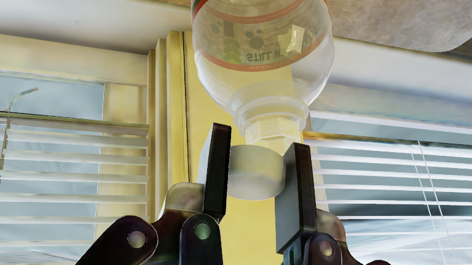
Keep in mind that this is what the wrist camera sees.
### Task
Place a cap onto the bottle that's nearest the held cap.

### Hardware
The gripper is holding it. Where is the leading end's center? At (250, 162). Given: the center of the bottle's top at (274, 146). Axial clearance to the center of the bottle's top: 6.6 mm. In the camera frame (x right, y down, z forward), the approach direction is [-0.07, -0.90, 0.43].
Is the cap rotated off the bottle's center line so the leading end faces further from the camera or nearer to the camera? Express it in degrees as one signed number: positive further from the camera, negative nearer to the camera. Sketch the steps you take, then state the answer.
If it were straight, the cap would be seen about 69° from end-on
It's seen about 62° from end-on
Its back end leans 69 - 62 = 7° nearer to the camera, so its leading end points further from the camera
Answer: 7
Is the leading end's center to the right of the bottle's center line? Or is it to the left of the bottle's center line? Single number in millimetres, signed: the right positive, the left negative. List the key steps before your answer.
Leading end at (250, 162), bottle at (274, 146)
Gap along the axis ≈ 6.6 mm
Pushed straight on, it lands at (248, 147)
Its miss has a component of 25.5 px to the left
Scale that way ≈ 2.48 px/mm
Offset = 25.5 / 2.48 = 10.3 mm
Answer: -10.3
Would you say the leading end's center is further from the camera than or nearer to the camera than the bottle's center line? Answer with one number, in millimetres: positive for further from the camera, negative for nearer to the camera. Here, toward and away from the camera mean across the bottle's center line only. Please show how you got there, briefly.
Leading end at (250, 162), bottle at (274, 146)
Gap along the axis ≈ 6.6 mm
Pushed straight on, it lands at (248, 147)
Its miss has a component of 1.6 px nearer to the camera
Scale that way ≈ 0.98 px/mm
Offset = 1.6 / 0.98 = 1.6 mm
Answer: -1.6
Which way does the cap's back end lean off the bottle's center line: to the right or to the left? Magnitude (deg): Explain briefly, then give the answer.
Leading end at (250, 162)
10 mm back along its center line: (248, 185)
If it were straight, that would be at (252, 186)
The difference has a component of 3.7 px to the left
At about 2.6 px/mm, that's 3.7 / 2.6 = 1.4 mm
Its back end leans asin(1.4 / 10) = 8° that way, so its leading end points to the right
Answer: left, 8°
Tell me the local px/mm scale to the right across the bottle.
2.5
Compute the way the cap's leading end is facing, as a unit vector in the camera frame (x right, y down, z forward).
[0.09, -0.84, 0.54]
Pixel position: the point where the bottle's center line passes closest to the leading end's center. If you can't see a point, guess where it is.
(275, 161)
